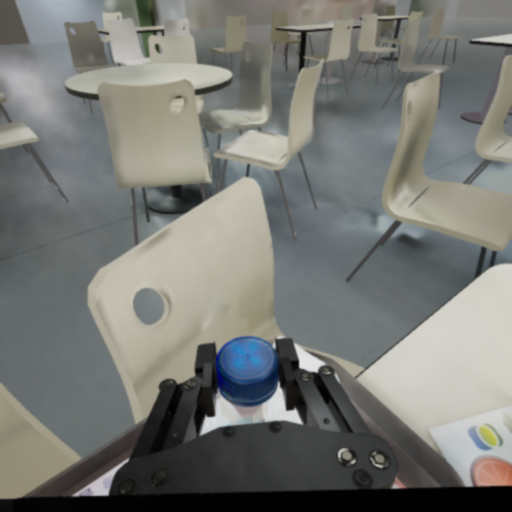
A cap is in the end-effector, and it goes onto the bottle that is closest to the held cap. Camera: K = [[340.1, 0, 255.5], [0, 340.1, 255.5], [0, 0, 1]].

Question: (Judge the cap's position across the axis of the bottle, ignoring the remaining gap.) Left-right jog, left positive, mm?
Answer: 2.0 mm

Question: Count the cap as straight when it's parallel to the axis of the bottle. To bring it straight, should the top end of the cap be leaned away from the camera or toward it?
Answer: Lean it 7 degrees toward the camera.

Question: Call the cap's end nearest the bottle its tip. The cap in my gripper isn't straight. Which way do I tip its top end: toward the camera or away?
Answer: Toward the camera.

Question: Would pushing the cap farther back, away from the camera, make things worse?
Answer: Yes
